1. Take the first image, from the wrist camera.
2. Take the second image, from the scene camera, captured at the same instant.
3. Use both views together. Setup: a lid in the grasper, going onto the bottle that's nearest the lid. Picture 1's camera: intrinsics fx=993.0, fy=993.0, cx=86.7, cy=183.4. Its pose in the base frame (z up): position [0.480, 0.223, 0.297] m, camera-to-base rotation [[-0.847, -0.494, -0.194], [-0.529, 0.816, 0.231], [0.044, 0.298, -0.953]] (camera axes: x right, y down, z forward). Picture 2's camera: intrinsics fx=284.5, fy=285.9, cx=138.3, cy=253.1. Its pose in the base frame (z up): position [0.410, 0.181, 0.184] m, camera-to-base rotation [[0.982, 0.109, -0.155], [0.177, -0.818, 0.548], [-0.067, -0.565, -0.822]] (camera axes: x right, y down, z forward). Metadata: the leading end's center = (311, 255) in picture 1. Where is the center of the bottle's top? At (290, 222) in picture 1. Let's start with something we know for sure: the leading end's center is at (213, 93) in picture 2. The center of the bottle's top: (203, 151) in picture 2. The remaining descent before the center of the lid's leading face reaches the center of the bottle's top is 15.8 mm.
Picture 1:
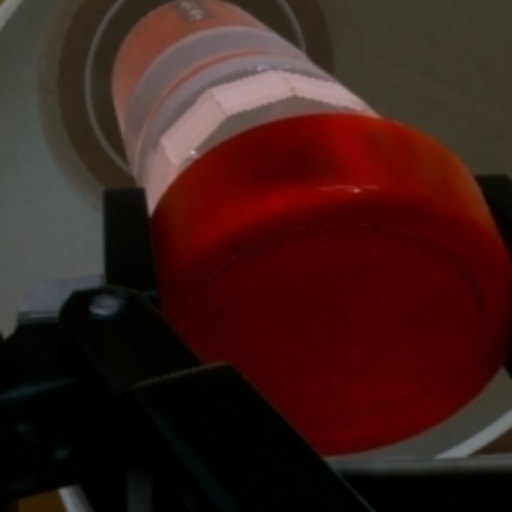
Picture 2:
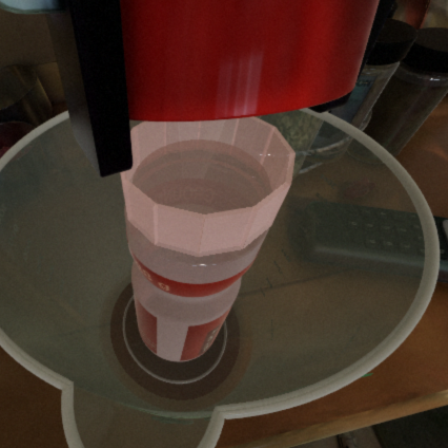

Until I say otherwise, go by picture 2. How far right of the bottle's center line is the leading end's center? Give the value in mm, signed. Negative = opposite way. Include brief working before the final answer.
Leading end at (213, 93), bottle at (203, 151)
Gap along the axis ≈ 15.8 mm
Pushed straight on, it lands at (204, 151)
Its miss has a component of 1.6 px right
Scale that way ≈ 3.67 px/mm
Offset = 1.6 / 3.67 = 0.4 mm
Answer: 0.4

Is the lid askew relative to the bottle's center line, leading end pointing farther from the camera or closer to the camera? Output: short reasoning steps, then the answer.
If it were straight, the lid would be seen about 64° from end-on
It's seen about 81° from end-on
Its tail end leans 81 - 64 = 17° farther from the camera, so its leading end points closer to the camera
Answer: Closer

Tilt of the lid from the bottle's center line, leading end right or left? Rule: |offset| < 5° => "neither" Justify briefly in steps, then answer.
Leading end at (213, 93)
10 mm back along its center line: (215, 39)
If it were straight, that would be at (220, 42)
The difference has a component of 5.8 px left
At about 4.94 px/mm, that's 5.8 / 4.94 = 1.2 mm
Its tail end leans asin(1.2 / 10) = 7° that way, so its leading end points right
Answer: Right
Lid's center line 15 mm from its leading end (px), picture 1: (327, 319)
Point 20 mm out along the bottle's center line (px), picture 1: (321, 265)
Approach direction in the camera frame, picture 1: [-0.04, -0.30, 0.95]
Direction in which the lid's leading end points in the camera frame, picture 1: [0.03, -0.58, 0.81]
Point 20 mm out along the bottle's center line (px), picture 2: (213, 73)
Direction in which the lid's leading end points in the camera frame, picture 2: [0.11, 0.80, 0.60]
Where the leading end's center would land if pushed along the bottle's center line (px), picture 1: (288, 222)

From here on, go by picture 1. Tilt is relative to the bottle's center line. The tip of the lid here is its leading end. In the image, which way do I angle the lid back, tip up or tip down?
Tip down
